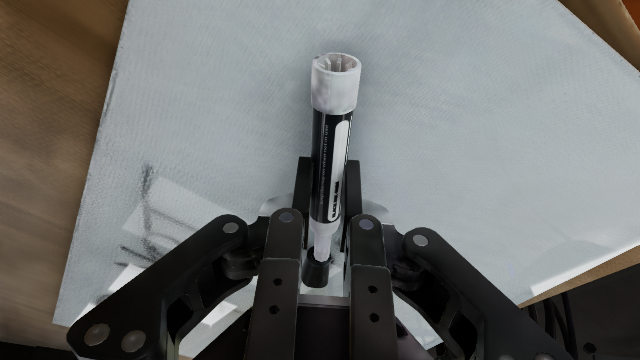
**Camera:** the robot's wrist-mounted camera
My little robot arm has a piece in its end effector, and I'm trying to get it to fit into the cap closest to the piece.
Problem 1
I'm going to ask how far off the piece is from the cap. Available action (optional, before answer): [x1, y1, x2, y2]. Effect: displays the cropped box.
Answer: [270, 210, 370, 310]
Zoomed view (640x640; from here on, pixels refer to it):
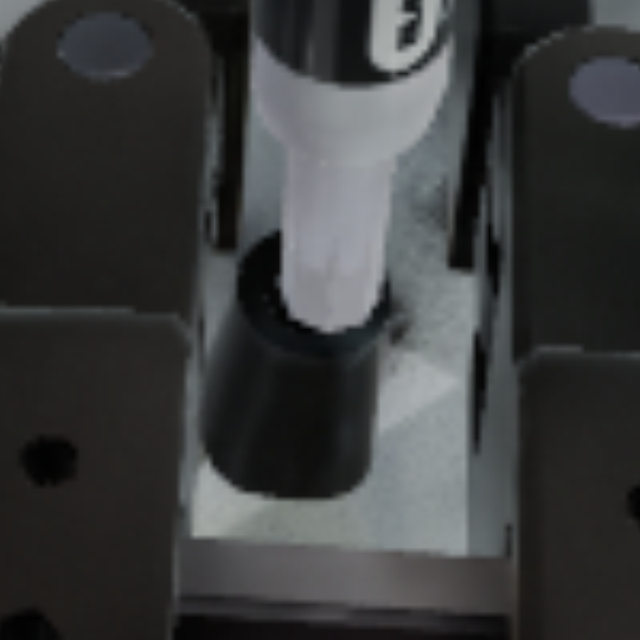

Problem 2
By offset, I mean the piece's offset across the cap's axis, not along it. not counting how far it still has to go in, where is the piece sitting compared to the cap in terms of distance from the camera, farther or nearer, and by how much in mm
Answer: nearer, 7.0 mm

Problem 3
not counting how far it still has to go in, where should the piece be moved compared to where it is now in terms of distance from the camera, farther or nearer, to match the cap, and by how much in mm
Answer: farther, 7.0 mm

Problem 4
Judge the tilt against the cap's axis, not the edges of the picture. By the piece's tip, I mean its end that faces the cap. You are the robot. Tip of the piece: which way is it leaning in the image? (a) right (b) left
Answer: a
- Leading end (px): (329, 291)
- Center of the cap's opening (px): (314, 289)
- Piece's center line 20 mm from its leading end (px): (340, 152)
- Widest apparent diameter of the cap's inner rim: 105 px
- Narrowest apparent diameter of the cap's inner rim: 86 px
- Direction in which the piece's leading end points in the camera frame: [-0.04, 0.73, 0.68]
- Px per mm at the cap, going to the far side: 8.5
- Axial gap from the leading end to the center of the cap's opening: 10.0 mm
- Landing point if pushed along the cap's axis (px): (314, 353)
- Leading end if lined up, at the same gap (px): (330, 227)
